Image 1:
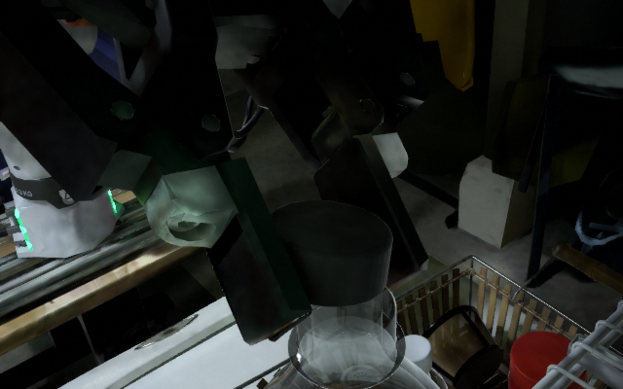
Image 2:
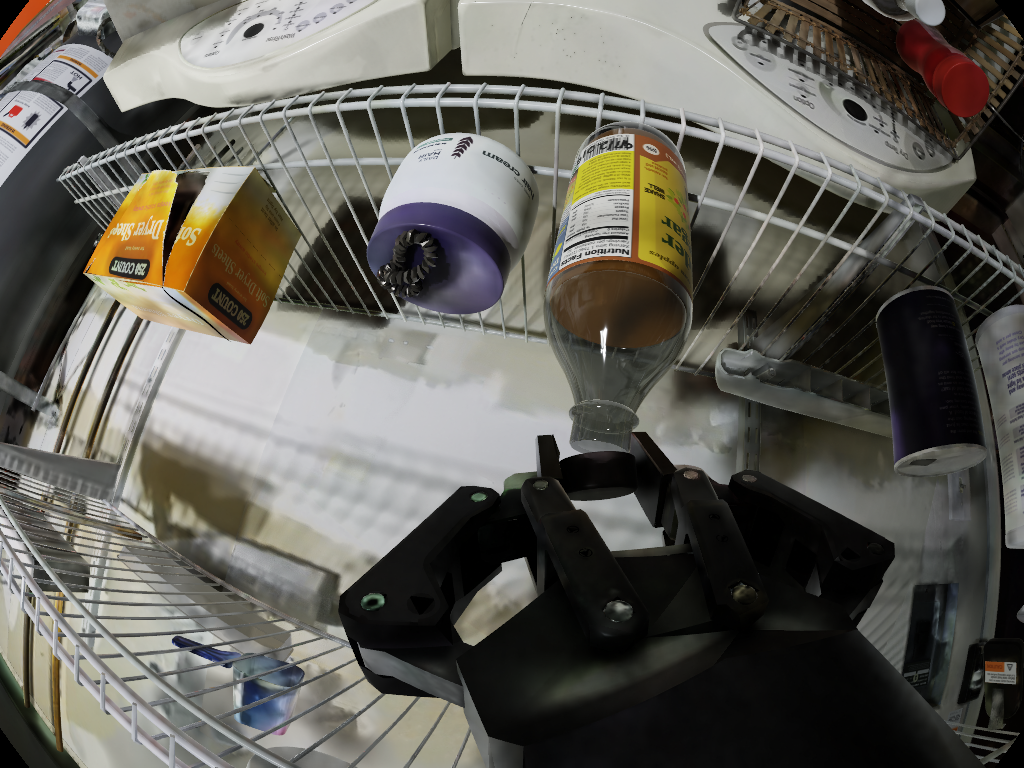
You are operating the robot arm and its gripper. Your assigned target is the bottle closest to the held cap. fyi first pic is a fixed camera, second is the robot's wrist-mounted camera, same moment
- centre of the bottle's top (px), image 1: (343, 302)
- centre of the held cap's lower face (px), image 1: (323, 272)
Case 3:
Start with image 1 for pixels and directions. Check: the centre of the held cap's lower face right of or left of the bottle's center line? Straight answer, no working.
left
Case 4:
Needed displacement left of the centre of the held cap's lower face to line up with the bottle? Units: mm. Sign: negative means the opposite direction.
-4.2
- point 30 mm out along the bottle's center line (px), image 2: (584, 523)
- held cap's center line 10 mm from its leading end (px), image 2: (598, 487)
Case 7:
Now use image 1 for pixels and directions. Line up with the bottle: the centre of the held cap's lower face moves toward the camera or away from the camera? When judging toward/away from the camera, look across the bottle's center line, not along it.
toward
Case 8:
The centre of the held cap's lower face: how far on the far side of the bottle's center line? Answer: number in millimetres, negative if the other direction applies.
4.1
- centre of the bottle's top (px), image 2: (598, 450)
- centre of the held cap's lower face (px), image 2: (596, 461)
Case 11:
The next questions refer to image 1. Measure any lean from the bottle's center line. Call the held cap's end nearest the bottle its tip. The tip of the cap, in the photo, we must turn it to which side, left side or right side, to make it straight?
right
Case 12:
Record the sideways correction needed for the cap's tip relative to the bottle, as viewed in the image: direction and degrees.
Right, 11°
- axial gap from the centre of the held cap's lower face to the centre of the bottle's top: 6.5 mm
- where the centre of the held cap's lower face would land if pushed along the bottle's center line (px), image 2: (599, 445)
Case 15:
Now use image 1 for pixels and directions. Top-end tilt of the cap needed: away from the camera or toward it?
The top end needs tilting 10° toward the camera.
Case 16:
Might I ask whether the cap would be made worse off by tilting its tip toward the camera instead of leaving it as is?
Yes
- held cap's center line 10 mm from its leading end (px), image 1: (328, 235)
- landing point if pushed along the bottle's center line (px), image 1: (325, 292)
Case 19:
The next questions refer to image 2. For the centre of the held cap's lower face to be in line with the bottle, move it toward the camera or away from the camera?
away
